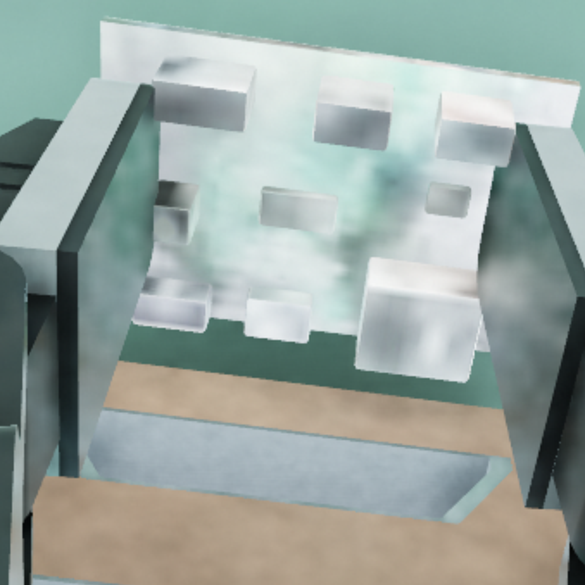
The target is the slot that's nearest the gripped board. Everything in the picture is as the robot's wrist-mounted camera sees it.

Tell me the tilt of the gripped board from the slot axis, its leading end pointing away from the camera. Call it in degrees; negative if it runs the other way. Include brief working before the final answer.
If it were straight, the gripped board would be seen about 53° from end-on
It's seen about 50° from end-on
Its back end leans 53 - 50 = 3° closer to the camera, so its leading end points farther from the camera
Answer: 3

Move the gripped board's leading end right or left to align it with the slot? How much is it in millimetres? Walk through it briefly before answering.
Leading end at [307, 344], slot at [275, 463]
Gap along the axis ≈ 16.5 mm
Pushed straight in, it lands at [295, 446]
Its miss has a component of 17.0 px right
Scale that way ≈ 7.73 px/mm
Offset = 17.0 / 7.73 = 2.2 mm
Answer: Left, 2.2 mm

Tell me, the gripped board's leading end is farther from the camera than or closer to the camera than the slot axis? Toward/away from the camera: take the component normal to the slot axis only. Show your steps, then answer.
Leading end at [307, 344], slot at [275, 463]
Gap along the axis ≈ 16.5 mm
Pushed straight in, it lands at [295, 446]
Its miss has a component of 19.4 px farther from the camera
Scale that way ≈ 5.45 px/mm
Offset = 19.4 / 5.45 = 3.6 mm
Answer: Farther
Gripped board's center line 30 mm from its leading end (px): [332, 133]
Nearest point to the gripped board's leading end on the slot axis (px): [287, 360]
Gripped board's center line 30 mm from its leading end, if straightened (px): [335, 127]
